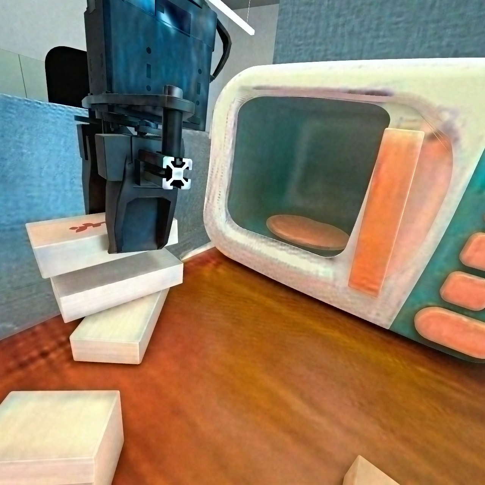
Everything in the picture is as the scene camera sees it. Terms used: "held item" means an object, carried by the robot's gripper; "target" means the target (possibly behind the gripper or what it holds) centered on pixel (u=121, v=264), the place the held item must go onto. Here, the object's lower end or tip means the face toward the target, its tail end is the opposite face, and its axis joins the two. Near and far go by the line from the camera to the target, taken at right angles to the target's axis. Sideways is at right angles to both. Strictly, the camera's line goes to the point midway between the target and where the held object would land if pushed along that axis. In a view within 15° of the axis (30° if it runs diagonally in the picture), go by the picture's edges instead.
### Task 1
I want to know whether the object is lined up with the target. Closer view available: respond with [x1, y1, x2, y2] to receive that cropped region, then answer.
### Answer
[0, 160, 250, 410]
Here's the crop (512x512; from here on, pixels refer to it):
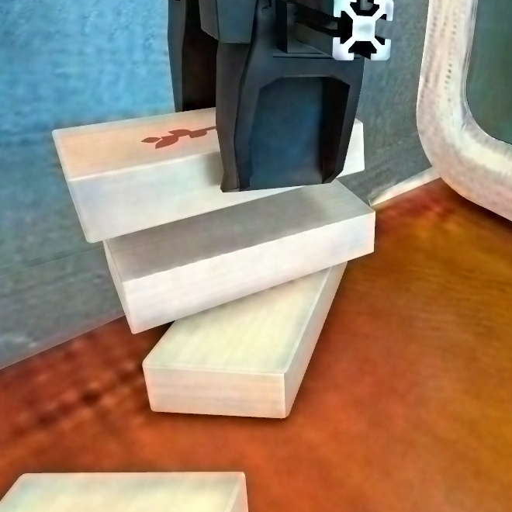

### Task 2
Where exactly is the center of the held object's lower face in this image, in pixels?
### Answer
[230, 177]

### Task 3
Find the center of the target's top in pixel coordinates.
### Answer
[249, 215]

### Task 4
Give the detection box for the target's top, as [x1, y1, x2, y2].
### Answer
[96, 172, 377, 282]

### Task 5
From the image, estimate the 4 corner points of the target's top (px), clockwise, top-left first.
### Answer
[96, 218], [330, 172], [377, 212], [119, 282]

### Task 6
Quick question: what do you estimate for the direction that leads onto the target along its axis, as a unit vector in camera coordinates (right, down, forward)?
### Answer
[-0.15, 0.90, 0.40]

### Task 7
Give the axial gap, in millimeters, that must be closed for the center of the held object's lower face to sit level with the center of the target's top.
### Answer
12.1 mm

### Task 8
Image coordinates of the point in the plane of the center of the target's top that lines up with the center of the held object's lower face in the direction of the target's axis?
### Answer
[233, 218]

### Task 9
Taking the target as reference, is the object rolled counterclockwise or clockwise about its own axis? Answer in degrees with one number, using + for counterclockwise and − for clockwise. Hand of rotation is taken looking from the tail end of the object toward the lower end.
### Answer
0

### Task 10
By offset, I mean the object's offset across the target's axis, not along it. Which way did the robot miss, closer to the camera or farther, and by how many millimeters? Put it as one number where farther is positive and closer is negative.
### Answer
-1.0 mm

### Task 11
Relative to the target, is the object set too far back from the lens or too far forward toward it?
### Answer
Too far forward toward the lens, 1.0 mm.

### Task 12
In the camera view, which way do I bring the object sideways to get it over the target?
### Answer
To the right

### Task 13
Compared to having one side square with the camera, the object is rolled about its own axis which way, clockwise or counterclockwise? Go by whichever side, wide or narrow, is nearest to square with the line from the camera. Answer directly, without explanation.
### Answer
counterclockwise

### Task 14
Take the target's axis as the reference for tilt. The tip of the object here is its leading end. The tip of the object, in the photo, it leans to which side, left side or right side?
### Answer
right
